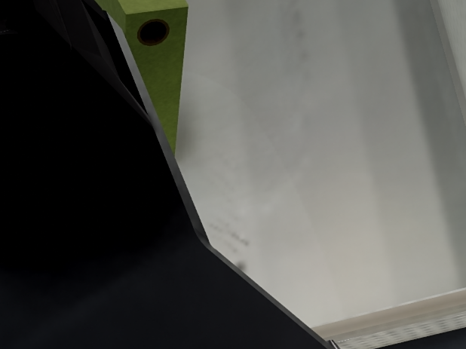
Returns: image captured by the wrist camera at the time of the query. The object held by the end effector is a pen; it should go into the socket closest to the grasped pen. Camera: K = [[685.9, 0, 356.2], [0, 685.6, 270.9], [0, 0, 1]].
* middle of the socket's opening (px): (153, 32)
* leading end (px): (326, 337)
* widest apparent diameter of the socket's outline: 27 px
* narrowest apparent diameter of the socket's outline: 20 px
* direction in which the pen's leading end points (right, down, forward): [-0.46, -0.81, 0.35]
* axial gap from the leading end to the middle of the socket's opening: 120.3 mm
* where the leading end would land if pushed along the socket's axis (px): (151, 28)

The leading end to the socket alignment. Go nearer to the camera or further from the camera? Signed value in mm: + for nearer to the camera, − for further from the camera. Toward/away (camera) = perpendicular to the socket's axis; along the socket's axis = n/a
-2.0

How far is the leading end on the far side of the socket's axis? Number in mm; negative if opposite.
-2.0
